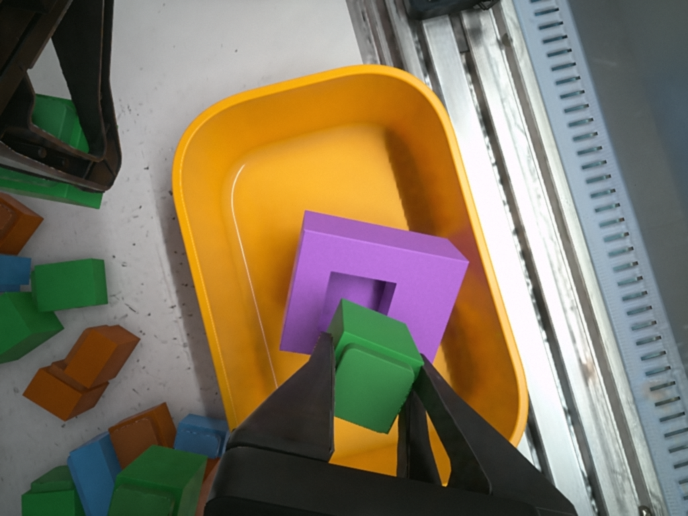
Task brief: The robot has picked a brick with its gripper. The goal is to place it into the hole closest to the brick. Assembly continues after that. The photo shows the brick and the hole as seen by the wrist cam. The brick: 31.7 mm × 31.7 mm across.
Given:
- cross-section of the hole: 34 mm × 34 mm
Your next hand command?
Swing the brick's back end 9 deg away from the viewer, pivoting on its leading end. Twist it 11 deg anticlockwise, as seen from its back end. Move the brick 1.6 mm to the right and 2.8 mm toward the viewer. Then guide it straight in.

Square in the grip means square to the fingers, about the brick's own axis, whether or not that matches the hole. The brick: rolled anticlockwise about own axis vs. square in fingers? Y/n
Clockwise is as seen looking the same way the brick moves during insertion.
No
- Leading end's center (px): (359, 341)
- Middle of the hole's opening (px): (356, 307)
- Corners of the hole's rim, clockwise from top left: (330, 271), (397, 283), (379, 340), (316, 330)
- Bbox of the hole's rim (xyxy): [316, 271, 397, 340]
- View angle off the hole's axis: 29 deg
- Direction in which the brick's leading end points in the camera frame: [-0.03, -0.22, 0.98]
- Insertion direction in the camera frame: [-0.07, -0.36, 0.93]
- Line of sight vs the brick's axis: 24 deg
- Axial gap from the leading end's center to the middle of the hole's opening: 26.8 mm
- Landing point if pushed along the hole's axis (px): (354, 312)
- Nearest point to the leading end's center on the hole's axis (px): (362, 335)
